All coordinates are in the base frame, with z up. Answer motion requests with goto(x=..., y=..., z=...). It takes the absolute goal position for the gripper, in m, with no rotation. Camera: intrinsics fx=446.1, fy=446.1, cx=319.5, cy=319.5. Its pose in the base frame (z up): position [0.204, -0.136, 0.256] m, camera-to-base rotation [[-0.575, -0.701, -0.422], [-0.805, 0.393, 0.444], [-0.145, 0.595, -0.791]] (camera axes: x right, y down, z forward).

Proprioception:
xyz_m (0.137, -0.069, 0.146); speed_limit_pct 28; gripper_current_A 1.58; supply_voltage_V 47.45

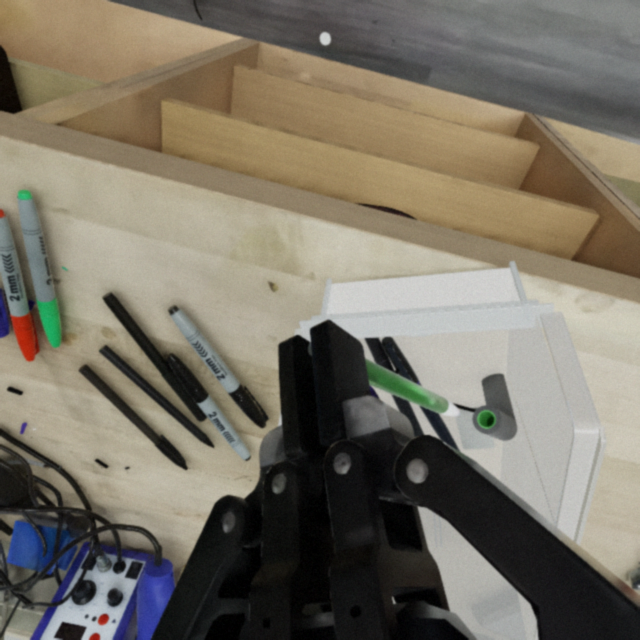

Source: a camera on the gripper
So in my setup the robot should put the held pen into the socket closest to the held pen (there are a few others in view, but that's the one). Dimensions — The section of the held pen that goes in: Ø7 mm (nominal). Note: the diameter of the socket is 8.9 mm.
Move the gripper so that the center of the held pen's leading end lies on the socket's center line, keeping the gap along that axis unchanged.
goto(x=0.135, y=-0.079, z=0.149)
